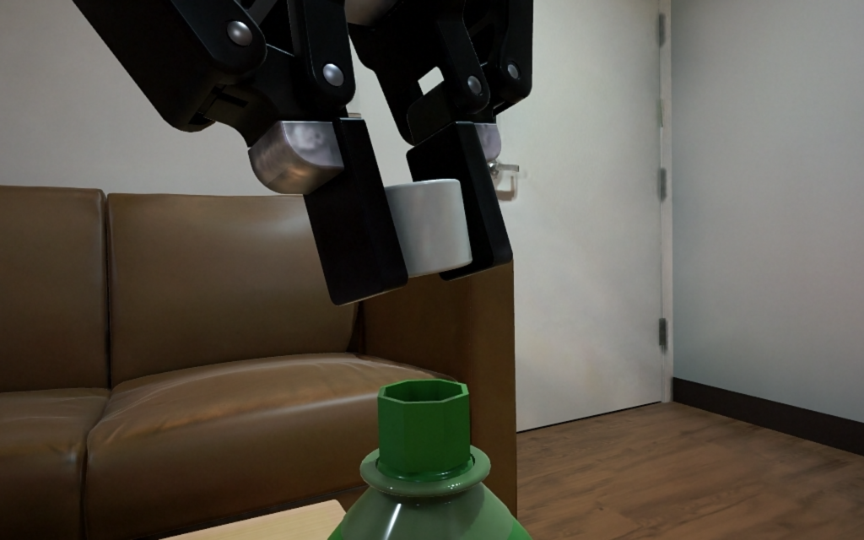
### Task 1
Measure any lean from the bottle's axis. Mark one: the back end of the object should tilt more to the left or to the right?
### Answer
right
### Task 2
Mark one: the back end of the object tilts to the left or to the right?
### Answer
left
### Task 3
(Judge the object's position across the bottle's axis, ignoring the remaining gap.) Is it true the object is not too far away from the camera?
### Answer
Yes
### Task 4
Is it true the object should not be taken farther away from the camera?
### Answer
No
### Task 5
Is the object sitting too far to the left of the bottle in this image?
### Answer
Yes
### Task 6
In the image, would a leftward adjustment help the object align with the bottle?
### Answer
No
